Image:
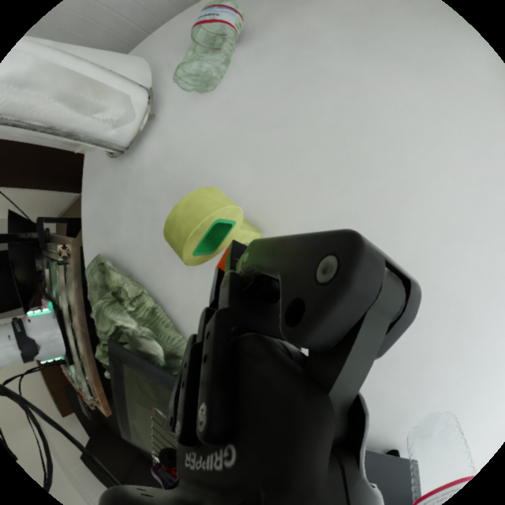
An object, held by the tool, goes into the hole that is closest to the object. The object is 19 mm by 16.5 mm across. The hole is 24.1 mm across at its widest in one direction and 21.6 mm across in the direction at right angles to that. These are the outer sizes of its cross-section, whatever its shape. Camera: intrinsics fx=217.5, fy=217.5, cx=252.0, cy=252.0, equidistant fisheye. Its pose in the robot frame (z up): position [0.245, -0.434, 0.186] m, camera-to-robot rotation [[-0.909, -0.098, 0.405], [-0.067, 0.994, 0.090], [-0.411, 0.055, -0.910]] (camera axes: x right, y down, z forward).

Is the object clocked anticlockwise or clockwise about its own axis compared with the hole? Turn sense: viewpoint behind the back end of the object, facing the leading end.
anticlockwise
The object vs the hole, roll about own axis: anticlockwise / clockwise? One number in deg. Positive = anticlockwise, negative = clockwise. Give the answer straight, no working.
8.1
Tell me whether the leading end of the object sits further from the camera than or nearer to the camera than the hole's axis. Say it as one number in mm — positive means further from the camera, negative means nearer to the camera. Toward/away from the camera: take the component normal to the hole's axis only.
7
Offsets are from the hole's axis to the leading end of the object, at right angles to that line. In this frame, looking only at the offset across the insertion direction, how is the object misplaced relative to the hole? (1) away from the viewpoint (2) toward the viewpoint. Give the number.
1
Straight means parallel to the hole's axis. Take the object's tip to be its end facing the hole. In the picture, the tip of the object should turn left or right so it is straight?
right
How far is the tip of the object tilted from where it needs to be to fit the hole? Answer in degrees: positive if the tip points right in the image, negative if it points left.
-10.4°
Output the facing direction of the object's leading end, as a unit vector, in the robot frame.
[0.82, -0.51, 0.25]
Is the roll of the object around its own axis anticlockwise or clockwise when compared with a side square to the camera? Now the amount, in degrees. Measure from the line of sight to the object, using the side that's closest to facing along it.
anticlockwise, 30.5°
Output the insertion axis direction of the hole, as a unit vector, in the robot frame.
[0.80, -0.60, 0.00]
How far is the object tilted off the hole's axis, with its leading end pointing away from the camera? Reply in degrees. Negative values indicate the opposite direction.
-11.3
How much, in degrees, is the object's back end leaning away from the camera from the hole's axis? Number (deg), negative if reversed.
11.3
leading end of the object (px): (225, 254)
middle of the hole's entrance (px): (214, 238)
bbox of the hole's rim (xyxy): [194, 221, 234, 253]
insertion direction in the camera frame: [-0.69, -0.67, 0.27]
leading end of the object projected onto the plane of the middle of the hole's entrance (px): (215, 243)
